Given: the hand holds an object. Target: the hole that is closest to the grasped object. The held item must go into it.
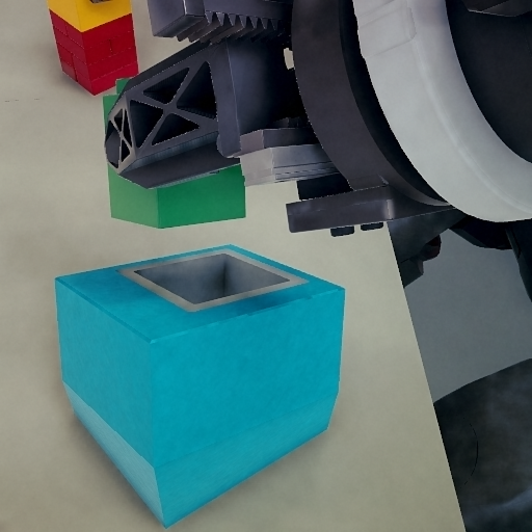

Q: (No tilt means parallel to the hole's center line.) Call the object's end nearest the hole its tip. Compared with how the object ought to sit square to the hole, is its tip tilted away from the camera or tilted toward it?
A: Toward it
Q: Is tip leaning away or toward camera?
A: toward
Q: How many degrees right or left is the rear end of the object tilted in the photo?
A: 2° left.
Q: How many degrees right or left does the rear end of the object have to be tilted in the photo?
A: 2° right.
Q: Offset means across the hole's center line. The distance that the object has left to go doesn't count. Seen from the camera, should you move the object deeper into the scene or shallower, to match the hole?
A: Shallower
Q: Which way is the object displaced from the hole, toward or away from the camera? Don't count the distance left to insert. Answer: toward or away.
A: away
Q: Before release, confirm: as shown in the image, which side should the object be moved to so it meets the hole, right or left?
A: Right
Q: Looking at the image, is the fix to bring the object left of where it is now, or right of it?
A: The fix is to bring it right.
